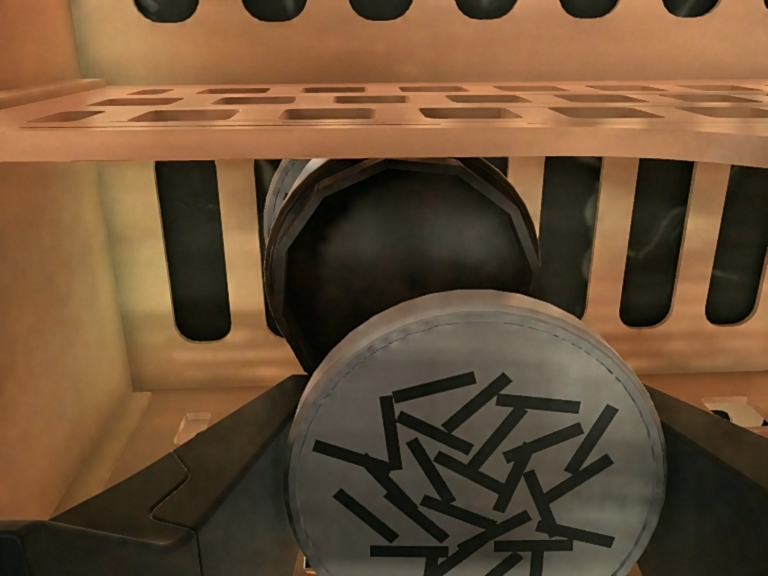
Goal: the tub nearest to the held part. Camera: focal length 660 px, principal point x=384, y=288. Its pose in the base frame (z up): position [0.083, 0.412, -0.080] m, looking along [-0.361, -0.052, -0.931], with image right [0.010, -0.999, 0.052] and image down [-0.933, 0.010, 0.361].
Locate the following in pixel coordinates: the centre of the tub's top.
x=407, y=293

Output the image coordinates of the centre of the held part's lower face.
x=467, y=456

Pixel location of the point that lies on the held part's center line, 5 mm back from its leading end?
x=471, y=476

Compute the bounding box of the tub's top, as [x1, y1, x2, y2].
[273, 159, 541, 408]

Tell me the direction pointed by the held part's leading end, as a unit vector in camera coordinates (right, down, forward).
[0.01, -0.26, 0.97]

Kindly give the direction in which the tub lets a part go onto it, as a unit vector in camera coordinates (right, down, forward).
[-0.05, -0.36, 0.93]

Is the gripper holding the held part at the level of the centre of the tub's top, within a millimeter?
no

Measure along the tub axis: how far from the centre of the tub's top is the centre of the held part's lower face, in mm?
20.3 mm

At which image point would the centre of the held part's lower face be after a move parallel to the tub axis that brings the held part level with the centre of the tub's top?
x=446, y=383

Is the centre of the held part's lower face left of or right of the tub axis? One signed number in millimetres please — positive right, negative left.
2.5

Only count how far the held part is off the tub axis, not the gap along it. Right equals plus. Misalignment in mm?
2.5 mm

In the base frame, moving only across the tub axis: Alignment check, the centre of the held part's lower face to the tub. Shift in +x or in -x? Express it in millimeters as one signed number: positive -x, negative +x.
-15.9

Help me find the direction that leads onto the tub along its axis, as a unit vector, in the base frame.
[0.00, 0.00, -1.00]

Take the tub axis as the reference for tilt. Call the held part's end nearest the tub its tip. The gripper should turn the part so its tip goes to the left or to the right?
So the tip goes to the left.

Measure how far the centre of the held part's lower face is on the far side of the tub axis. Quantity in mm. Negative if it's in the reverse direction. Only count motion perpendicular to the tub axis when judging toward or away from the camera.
17.1

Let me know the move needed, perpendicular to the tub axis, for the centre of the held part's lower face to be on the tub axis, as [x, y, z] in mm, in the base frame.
[15.9, 6.9, 0.0]

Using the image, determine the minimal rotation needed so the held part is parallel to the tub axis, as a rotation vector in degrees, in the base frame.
[4, -6, 0]

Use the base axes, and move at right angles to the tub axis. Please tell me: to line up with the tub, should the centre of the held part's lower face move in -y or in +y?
+y

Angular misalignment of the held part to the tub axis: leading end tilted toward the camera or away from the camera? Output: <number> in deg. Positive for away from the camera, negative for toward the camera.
7

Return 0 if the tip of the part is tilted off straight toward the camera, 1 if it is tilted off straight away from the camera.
1
